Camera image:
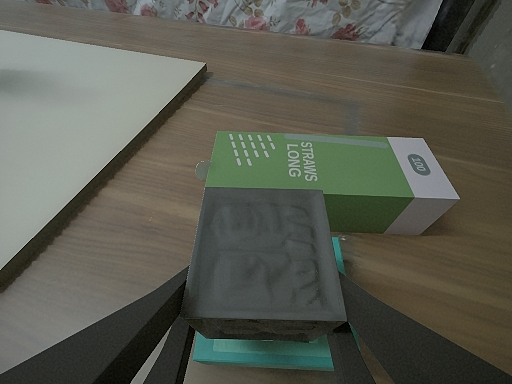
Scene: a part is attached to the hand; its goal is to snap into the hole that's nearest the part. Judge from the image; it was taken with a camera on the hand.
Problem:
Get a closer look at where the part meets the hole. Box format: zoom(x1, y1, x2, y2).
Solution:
zoom(170, 154, 400, 384)
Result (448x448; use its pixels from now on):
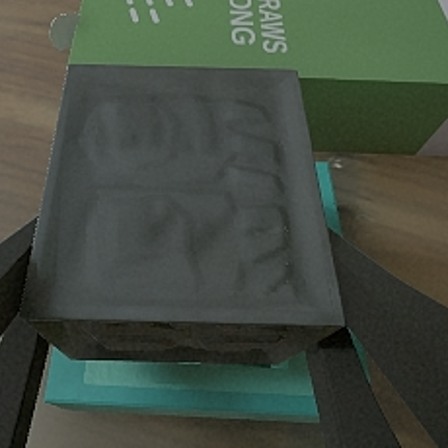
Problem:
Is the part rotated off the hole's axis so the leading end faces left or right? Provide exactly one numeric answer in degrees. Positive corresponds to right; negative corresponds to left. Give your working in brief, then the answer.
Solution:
Leading end at (175, 254)
50 mm back along its center line: (182, 178)
If it were straight, that would be at (181, 176)
The difference has a component of 0.7 px right
At about 4.92 px/mm, that's 0.7 / 4.92 = 0.1 mm
Its rear end leans asin(0.1 / 50) = 0° that way
Answer: 0
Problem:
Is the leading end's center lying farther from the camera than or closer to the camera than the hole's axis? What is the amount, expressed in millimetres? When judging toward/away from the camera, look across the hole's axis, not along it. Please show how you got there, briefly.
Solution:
Leading end at (175, 254), hole at (198, 269)
Gap along the axis ≈ 25.7 mm
Pushed straight in, it lands at (173, 278)
Its miss has a component of 13.8 px closer to the camera
Scale that way ≈ 3.13 px/mm
Offset = 13.8 / 3.13 = 4.4 mm
Answer: closer, 4.4 mm
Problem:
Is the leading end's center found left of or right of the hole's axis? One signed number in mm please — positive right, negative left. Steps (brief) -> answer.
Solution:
Leading end at (175, 254), hole at (198, 269)
Gap along the axis ≈ 25.7 mm
Pushed straight in, it lands at (173, 278)
Its miss has a component of 23.1 px left
Scale that way ≈ 3.02 px/mm
Offset = 23.1 / 3.02 = 7.6 mm
Answer: -7.6
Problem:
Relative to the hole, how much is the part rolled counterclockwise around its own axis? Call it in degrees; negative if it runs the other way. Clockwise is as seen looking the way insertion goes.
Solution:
1
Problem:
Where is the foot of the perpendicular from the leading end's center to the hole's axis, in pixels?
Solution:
(203, 244)
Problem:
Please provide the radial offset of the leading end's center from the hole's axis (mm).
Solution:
8.8 mm
